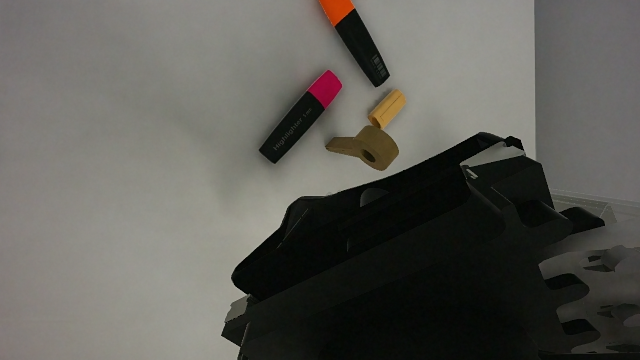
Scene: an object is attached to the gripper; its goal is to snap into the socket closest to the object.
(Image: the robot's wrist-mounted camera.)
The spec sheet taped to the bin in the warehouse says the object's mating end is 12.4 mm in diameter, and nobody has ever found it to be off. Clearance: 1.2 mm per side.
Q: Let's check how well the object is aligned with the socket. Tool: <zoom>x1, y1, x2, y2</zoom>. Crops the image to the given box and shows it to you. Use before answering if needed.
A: <zoom>320, 120, 420, 220</zoom>
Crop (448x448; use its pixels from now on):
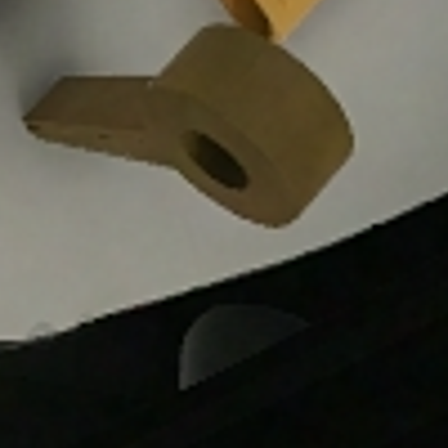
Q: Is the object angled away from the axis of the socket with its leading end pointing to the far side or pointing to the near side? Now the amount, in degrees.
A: 7° to the far side
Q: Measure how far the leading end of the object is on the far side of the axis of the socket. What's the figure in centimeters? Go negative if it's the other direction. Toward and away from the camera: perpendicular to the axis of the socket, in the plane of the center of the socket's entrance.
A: -0.16
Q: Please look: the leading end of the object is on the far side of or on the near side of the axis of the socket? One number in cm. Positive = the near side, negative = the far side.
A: 0.16
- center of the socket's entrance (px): (213, 160)
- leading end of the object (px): (96, 315)
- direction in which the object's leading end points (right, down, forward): [0.68, -0.69, 0.26]
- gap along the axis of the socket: 3.45 cm
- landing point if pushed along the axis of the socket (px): (227, 167)
